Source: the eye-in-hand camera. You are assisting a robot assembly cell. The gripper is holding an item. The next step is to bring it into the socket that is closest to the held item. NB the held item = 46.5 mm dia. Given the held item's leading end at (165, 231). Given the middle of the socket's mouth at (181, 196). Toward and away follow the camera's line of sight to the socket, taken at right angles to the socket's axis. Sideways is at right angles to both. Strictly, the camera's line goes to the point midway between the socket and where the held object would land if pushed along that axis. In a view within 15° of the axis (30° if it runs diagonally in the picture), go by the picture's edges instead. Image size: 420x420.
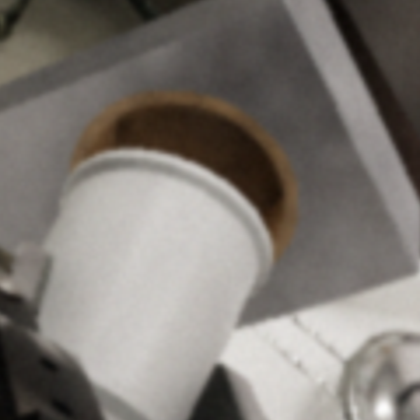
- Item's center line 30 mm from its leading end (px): (111, 338)
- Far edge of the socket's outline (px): (145, 269)
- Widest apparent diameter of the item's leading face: 220 px
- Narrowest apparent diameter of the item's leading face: 136 px
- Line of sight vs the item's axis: 51°
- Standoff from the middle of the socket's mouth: 19 mm
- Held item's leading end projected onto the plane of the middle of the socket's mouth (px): (186, 187)
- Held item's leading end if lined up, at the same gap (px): (160, 240)
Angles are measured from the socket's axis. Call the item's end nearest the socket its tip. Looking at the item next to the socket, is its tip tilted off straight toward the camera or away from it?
Its tip is tilted off toward the camera.
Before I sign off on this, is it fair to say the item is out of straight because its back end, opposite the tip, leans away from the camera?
Yes
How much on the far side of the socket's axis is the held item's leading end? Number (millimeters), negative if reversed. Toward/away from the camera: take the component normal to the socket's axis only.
-3
